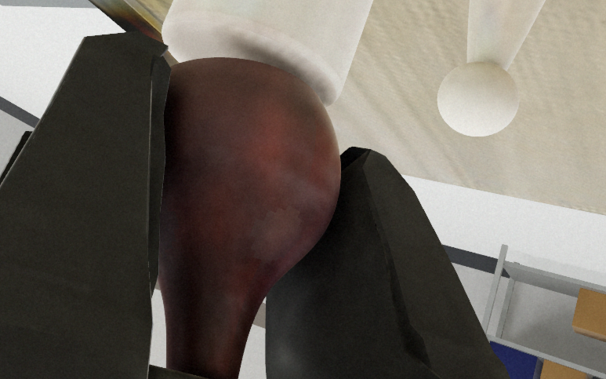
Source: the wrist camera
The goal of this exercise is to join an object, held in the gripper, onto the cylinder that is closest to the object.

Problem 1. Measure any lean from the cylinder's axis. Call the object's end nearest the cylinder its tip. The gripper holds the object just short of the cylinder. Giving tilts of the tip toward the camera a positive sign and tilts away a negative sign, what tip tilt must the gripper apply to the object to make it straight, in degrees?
+17.8°
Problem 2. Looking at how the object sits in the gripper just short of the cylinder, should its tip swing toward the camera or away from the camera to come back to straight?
Its tip should swing 17.8° toward the camera.
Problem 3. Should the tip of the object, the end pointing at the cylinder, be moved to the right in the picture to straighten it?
Yes
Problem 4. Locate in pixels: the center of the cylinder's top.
[246, 72]
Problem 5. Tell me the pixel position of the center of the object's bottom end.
[231, 114]
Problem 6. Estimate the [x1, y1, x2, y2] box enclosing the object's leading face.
[136, 54, 329, 161]
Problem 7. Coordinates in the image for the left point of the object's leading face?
[137, 96]
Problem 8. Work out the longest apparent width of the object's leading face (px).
193 px
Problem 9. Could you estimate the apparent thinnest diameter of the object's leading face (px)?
105 px
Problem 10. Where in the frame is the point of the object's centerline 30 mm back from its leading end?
[208, 314]
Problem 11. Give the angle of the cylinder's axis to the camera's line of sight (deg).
70.1°
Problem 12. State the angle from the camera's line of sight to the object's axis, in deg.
57.4°
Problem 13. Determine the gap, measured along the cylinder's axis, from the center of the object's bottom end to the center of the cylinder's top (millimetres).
7 mm
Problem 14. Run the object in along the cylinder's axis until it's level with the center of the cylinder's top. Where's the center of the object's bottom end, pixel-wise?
[248, 72]
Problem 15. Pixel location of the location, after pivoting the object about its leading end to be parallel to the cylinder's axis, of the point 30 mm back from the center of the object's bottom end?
[155, 307]
